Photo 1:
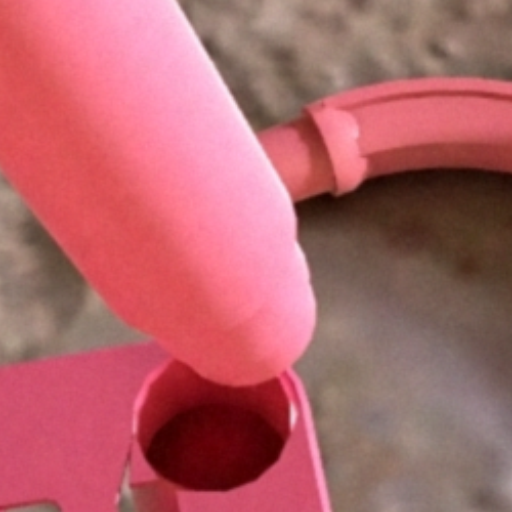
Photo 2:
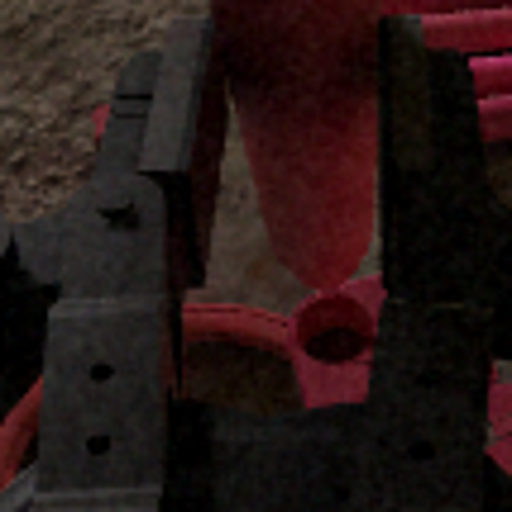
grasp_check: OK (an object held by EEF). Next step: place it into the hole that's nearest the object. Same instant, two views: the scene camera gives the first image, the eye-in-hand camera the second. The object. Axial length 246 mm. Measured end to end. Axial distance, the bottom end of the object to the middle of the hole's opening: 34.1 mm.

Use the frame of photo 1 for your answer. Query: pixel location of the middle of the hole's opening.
(212, 418)
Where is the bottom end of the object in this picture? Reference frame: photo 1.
(244, 318)
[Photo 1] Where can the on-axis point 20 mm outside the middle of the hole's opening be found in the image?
(207, 363)
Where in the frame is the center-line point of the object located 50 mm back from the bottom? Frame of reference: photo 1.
(130, 150)
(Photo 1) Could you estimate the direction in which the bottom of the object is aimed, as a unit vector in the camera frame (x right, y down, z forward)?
[0.36, 0.36, 0.86]
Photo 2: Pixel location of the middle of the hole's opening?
(333, 329)
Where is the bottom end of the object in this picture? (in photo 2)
(323, 255)
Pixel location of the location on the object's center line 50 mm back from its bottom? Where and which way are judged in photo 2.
(316, 195)
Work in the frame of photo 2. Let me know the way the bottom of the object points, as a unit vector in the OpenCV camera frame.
[0.03, 0.39, 0.92]
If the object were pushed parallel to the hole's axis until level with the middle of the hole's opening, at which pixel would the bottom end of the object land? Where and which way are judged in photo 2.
(331, 312)
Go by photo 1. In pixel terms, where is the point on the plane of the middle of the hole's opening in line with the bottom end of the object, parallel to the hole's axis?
(250, 417)
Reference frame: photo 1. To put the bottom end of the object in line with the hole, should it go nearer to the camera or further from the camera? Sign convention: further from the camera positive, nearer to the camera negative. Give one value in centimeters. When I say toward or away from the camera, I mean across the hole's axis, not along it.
0.02
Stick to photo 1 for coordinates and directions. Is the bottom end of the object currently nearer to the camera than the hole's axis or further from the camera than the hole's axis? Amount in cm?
Nearer, 0.02 cm
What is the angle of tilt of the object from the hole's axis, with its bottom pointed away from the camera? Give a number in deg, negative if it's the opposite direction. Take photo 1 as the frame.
0
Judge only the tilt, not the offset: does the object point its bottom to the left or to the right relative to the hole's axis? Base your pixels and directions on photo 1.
Right
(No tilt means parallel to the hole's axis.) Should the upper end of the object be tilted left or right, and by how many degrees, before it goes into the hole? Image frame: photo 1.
Right, 13 degrees
